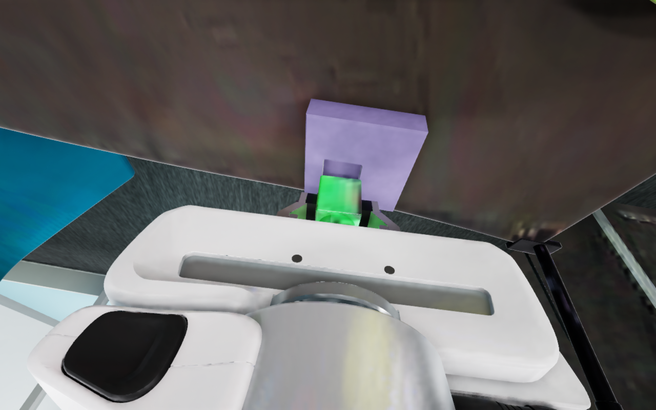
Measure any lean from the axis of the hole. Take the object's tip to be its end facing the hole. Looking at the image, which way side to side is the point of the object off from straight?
Left
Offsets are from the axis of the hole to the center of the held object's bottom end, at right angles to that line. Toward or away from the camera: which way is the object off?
Toward the camera
